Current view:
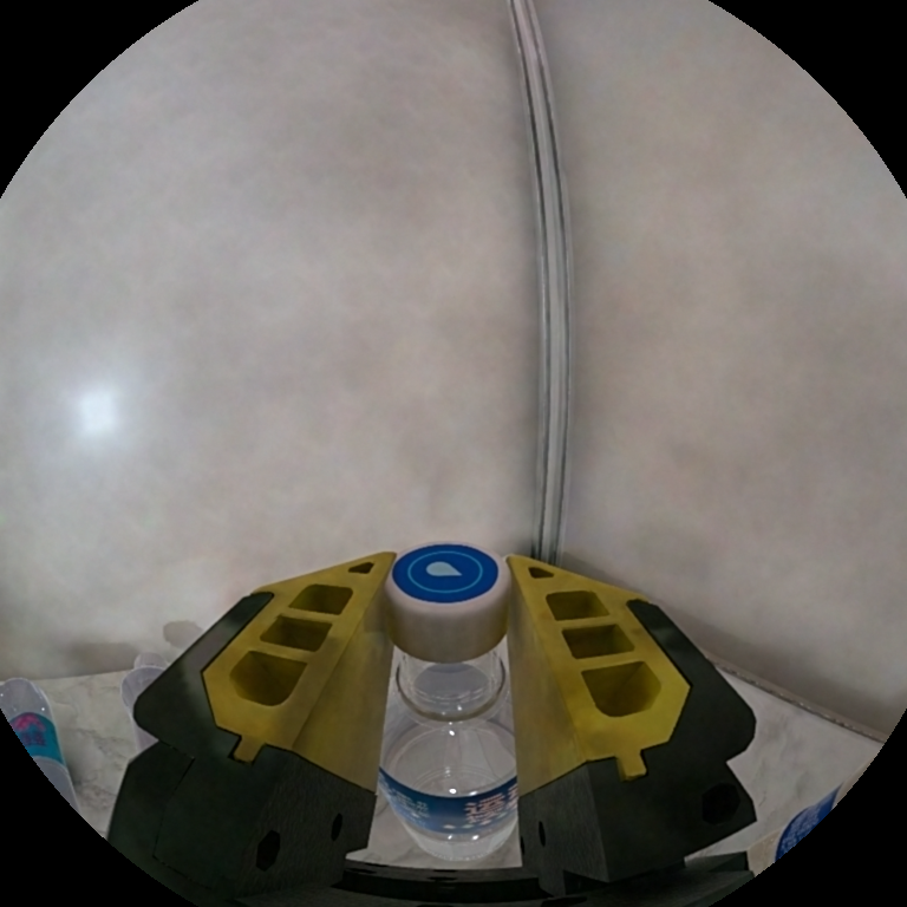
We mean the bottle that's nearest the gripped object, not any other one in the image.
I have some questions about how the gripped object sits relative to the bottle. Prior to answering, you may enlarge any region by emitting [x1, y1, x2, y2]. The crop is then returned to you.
[370, 580, 540, 750]
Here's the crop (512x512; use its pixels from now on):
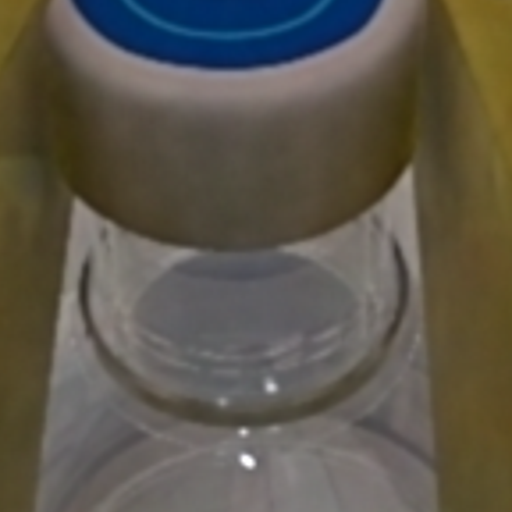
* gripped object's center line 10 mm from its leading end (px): (229, 25)
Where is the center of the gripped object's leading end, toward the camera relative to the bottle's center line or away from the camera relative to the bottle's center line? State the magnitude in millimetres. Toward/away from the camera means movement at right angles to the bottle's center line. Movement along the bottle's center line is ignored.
away, 1.8 mm
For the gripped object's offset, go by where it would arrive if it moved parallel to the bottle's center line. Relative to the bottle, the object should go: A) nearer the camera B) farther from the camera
A
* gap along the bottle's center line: 5.8 mm
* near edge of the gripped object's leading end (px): (240, 254)
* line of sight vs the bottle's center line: 44°
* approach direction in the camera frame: [0.03, 0.96, 0.28]
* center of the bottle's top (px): (237, 180)
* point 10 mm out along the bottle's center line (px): (232, 95)
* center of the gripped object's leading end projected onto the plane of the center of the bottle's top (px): (235, 165)
